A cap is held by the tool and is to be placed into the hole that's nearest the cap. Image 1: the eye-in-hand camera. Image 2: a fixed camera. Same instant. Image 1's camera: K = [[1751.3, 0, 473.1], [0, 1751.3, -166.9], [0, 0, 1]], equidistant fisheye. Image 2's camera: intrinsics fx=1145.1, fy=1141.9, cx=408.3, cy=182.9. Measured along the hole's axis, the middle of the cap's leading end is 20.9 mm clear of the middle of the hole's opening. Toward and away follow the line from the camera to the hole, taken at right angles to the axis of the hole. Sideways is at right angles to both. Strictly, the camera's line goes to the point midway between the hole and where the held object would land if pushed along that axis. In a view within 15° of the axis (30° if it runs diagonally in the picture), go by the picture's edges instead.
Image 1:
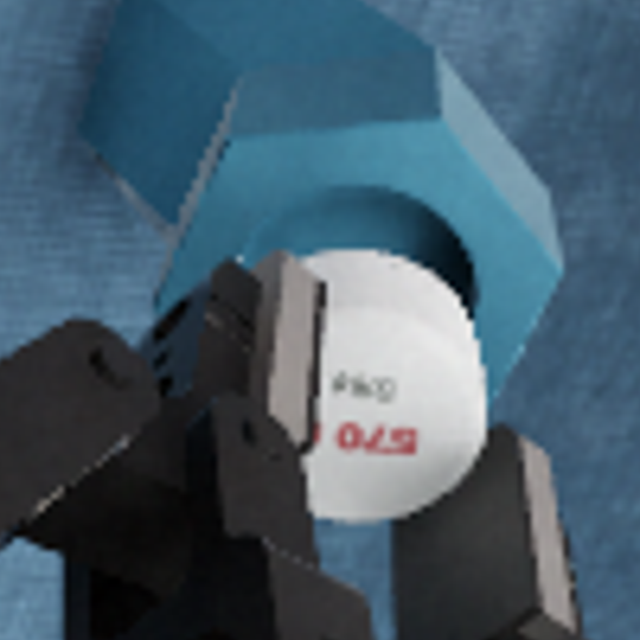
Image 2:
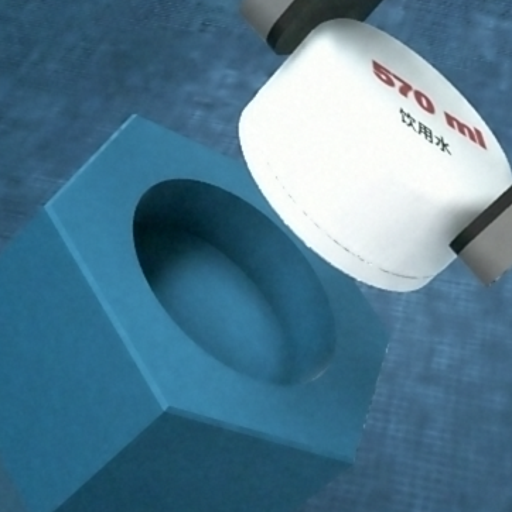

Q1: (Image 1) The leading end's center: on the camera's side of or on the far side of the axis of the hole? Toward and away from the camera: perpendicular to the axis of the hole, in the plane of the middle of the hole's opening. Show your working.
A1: Image 1: leading end at (354, 355), hole at (355, 294)
Image 2: leading end at (338, 194), hole at (240, 277)
Let g be the gap along the axis, d the offset away from image 1's camera, and s the offset to the right in image 1
s ≈ 0.2 mm
In image 1 it looks 8.1 mm out along the axis: 0.47 g + 0.88 d = 8.1
In image 2 it looks 16.5 mm out along the axis: 0.83 g + 0.48 d - 0.28 s = 16.5
Solving: g = 21.2 mm, d = -2.1 mm
Answer: camera's side
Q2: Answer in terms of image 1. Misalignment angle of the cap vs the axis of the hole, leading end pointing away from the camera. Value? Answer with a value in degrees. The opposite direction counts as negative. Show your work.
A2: Leading end at (354, 355)
10 mm back along its center line: (354, 396)
If it were straight, that would be at (352, 394)
The difference has a component of 2.0 px away from the camera
At about 6.65 px/mm, that's 2.0 / 6.65 = 0.3 mm
Its tail end leans asin(0.3 / 10) = 2° that way, so its leading end points towards the camera
Answer: -2
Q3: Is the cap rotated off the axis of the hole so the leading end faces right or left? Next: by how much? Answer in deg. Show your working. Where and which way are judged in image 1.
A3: Leading end at (354, 355)
10 mm back along its center line: (354, 396)
If it were straight, that would be at (352, 394)
The difference has a component of 1.5 px right
At about 7.91 px/mm, that's 1.5 / 7.91 = 0.2 mm
Its tail end leans asin(0.2 / 10) = 1° that way, so its leading end points left
Answer: 1° left
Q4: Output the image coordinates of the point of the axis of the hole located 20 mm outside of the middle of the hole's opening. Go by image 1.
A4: (352, 363)
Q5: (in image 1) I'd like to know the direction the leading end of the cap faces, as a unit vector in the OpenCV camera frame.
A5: [-0.06, -0.25, 0.97]
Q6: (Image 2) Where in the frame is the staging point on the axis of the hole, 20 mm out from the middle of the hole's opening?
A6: (333, 189)
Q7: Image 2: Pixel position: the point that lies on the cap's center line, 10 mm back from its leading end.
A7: (388, 143)
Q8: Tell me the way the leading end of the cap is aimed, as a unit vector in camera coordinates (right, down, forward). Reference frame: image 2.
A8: [-0.66, 0.64, 0.40]
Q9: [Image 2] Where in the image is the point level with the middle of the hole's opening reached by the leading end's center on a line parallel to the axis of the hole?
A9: (239, 287)
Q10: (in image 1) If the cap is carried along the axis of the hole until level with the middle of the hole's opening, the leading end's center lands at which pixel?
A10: (357, 282)
